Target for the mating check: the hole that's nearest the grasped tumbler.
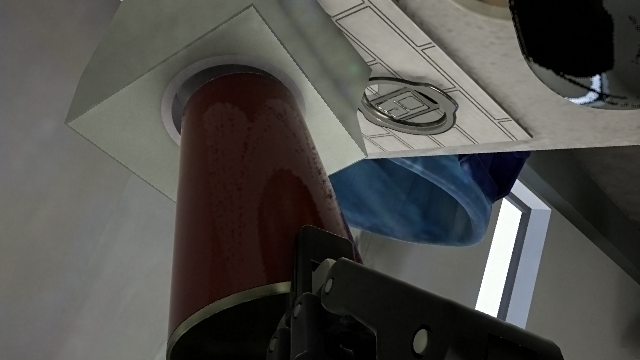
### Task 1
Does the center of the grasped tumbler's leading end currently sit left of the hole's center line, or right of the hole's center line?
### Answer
Right
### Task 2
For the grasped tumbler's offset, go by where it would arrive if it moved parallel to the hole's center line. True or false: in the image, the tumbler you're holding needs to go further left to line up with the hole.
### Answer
True
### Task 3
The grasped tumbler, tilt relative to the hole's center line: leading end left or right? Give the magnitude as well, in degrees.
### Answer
Left, 5 degrees
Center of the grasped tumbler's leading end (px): [242, 119]
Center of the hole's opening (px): [235, 116]
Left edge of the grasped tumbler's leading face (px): [182, 122]
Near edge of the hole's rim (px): [234, 64]
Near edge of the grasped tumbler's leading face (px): [241, 70]
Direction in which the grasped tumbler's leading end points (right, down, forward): [-0.21, -0.73, 0.65]
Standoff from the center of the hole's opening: 3.0 mm
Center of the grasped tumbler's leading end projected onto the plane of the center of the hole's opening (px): [242, 116]
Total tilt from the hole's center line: 5 degrees
